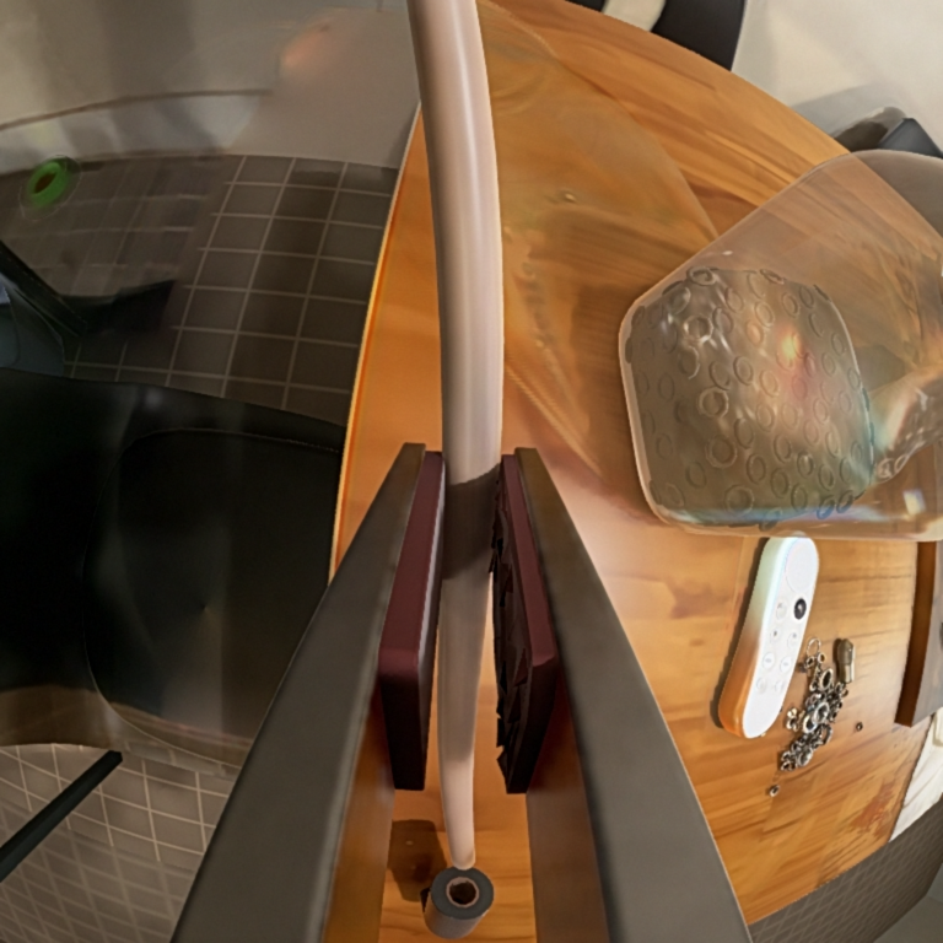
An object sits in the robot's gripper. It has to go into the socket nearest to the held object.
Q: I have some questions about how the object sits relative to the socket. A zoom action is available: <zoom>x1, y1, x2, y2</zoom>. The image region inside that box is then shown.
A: <zoom>390, 813, 520, 943</zoom>
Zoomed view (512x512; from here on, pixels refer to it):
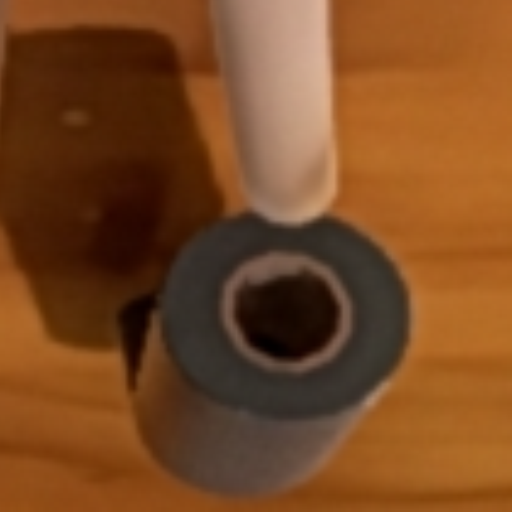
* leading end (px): [288, 182]
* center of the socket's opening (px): [286, 311]
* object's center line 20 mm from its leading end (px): [282, 115]
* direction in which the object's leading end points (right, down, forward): [0.01, 0.90, 0.43]
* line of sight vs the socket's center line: 17°
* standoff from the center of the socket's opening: 30.9 mm
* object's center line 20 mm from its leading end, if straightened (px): [315, 111]
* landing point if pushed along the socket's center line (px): [255, 268]

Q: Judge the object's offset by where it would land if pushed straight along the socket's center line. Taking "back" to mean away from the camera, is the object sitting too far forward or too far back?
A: too far back

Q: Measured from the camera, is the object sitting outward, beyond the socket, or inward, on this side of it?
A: Outward

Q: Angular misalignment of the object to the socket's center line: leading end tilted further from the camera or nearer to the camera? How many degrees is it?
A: further, 4°

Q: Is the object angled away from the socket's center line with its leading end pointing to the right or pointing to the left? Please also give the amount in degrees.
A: right, 7°

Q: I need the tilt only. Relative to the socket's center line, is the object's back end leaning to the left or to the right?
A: left
